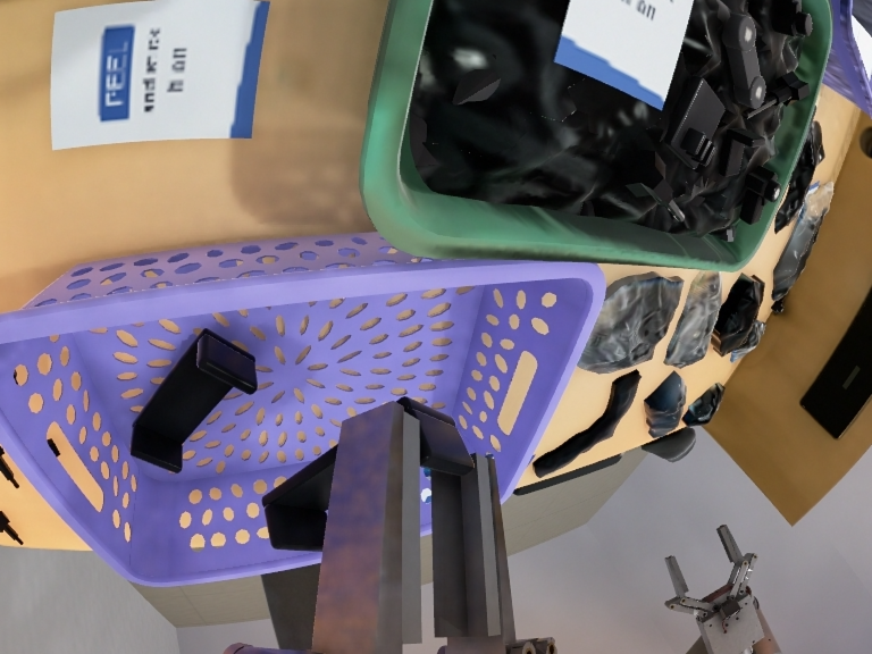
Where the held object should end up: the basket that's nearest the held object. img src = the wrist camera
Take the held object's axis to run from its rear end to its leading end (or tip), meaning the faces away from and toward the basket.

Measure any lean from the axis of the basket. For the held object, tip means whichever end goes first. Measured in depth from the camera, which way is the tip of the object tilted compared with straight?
Toward the camera

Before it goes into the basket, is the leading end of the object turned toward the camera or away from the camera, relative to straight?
toward

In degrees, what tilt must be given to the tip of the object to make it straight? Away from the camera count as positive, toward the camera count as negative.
+8°

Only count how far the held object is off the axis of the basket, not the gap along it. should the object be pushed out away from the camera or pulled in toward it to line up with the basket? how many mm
pushed out away from the camera, 17.9 mm

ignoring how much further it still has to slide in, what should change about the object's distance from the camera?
make it farther

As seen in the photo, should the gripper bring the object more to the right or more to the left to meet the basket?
It should bring it more to the left.

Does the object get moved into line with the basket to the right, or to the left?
left

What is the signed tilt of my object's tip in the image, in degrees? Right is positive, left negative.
2°

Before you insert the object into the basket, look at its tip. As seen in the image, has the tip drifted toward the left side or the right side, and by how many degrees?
The right side, 2 degrees

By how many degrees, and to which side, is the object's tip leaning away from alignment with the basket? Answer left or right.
2 degrees, right
